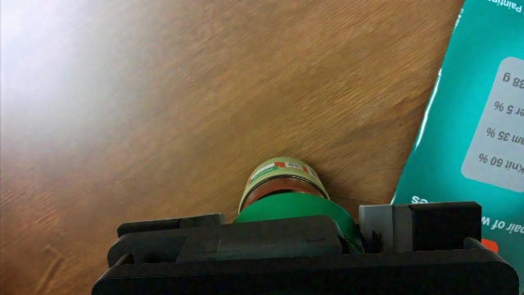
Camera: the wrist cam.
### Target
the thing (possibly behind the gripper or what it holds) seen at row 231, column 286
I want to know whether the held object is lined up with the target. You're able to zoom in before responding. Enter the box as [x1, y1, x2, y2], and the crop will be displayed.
[150, 25, 420, 295]
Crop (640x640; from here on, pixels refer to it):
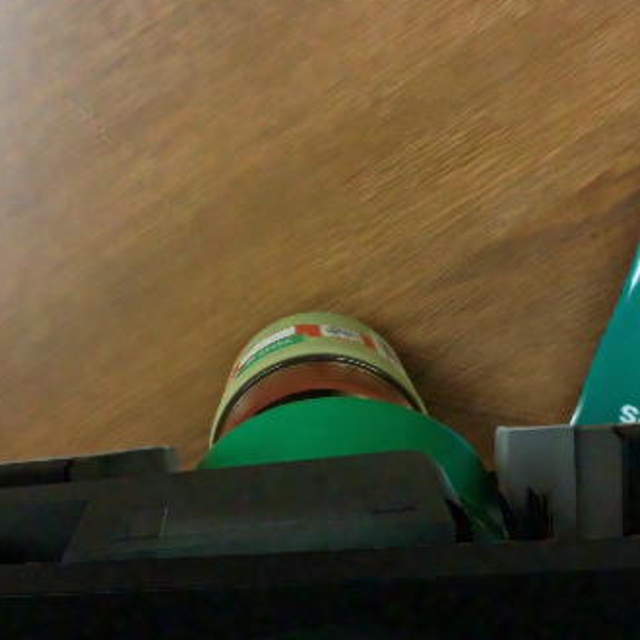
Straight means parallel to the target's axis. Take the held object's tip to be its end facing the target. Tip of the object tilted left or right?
Right
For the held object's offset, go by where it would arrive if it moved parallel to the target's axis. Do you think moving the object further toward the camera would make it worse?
Yes
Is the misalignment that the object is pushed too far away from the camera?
No
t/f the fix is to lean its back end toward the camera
true
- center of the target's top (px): (324, 490)
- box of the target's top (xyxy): [213, 382, 437, 593]
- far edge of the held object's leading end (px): (349, 623)
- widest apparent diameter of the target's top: 224 px
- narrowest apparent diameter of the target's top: 209 px
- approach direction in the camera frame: [0.04, -0.18, 0.98]
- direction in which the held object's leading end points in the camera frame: [0.04, -0.50, 0.87]
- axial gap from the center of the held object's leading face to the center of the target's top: 39.8 mm
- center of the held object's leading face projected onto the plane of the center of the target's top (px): (331, 451)
